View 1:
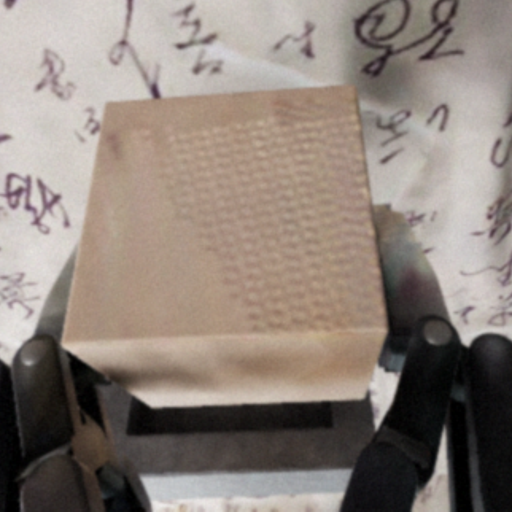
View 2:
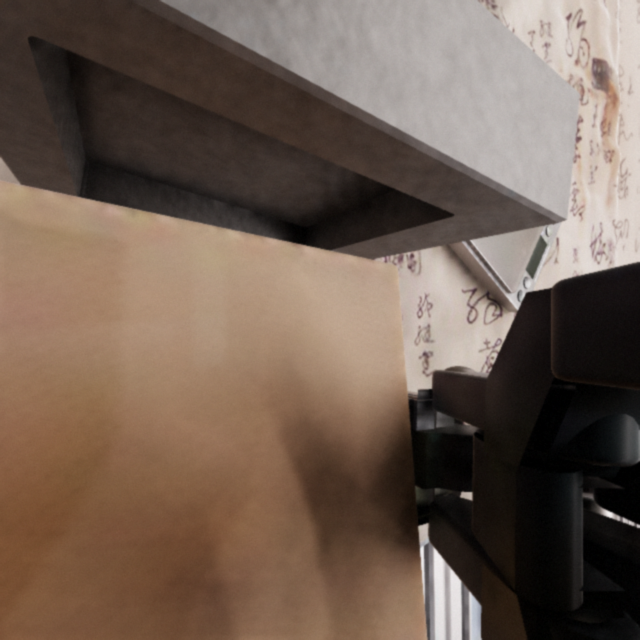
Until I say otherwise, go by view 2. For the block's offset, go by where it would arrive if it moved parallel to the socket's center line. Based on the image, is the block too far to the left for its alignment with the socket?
Yes
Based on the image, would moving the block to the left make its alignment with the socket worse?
Yes
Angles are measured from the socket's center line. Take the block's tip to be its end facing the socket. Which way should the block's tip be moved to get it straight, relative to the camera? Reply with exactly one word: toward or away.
toward
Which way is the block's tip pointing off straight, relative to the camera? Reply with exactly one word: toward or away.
away
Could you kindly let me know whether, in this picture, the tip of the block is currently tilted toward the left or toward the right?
The tip is tilted toward the left.
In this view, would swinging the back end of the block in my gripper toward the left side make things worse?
No
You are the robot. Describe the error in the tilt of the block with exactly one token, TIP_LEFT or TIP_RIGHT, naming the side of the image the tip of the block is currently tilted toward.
TIP_LEFT
